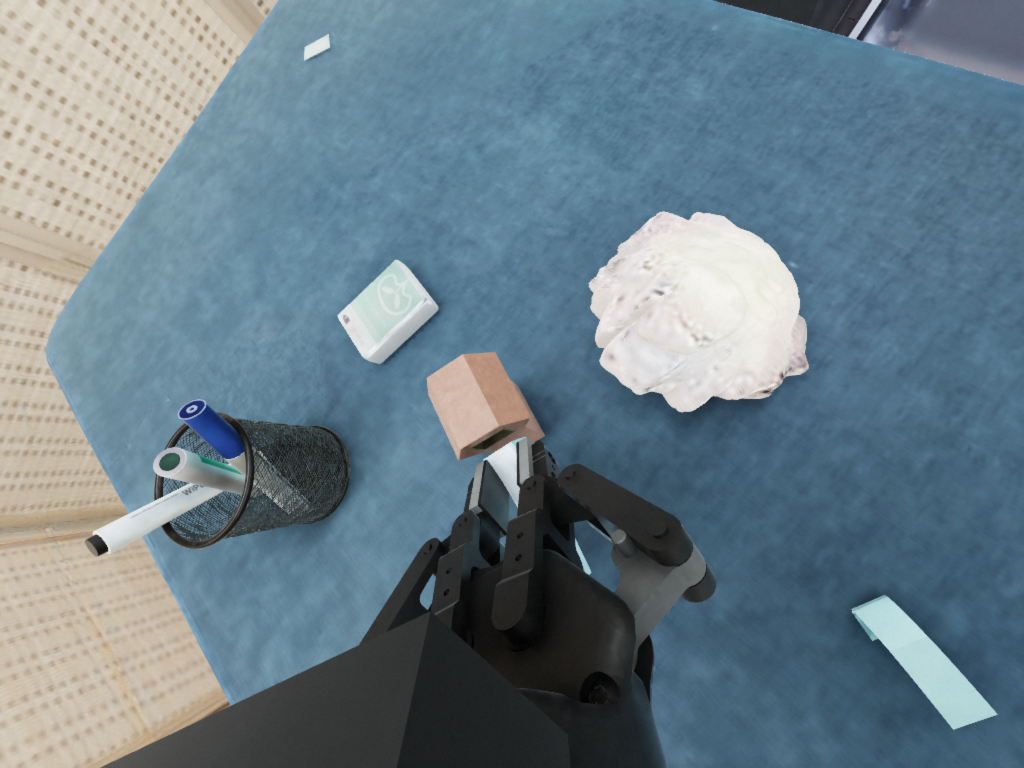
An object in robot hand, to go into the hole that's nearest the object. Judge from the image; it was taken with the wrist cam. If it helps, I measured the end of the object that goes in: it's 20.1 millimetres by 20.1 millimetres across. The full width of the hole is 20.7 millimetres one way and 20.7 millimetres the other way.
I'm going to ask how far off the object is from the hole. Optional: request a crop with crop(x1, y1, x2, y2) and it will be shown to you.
crop(450, 400, 550, 500)
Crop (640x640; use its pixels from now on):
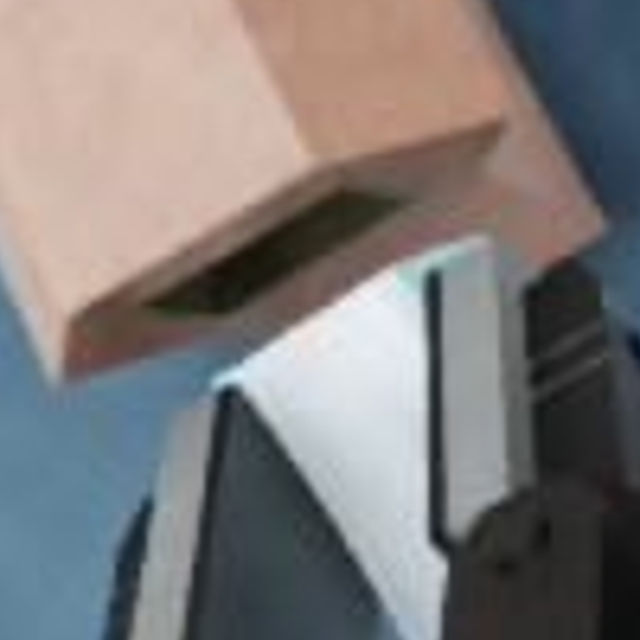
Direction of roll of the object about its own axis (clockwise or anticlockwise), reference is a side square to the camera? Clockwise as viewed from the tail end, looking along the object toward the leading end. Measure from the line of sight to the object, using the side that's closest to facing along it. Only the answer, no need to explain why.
anticlockwise
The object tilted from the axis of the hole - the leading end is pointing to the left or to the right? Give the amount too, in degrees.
1° right
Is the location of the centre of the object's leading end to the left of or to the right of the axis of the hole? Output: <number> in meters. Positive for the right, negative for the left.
0.0040
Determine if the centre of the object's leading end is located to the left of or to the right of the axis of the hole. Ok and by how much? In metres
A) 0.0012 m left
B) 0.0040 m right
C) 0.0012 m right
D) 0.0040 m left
B
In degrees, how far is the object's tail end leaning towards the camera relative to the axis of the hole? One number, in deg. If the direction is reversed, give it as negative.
-1
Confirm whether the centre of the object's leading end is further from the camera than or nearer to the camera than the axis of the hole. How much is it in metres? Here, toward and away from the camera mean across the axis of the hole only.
Can't tell exactly from this view: probably between 0.0080 m nearer and 0.0040 m further. A closer look or another angle would help.
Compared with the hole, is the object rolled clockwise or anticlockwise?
anticlockwise
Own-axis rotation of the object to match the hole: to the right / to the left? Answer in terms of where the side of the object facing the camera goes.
right
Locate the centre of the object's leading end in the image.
[354, 294]
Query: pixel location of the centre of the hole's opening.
[281, 253]
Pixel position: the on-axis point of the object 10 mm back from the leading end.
[406, 401]
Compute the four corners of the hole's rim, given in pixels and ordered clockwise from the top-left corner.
[135, 309], [340, 187], [416, 202], [226, 314]
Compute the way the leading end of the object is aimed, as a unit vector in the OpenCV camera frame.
[-0.44, -0.85, 0.29]
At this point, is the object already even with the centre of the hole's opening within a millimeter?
no
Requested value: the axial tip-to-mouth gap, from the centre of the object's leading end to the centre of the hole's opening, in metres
0.0065
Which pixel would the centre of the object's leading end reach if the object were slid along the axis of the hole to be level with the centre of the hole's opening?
[320, 228]
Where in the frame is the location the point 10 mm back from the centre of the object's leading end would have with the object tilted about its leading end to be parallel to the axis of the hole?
[407, 400]
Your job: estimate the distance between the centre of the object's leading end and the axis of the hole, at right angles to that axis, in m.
0.0044
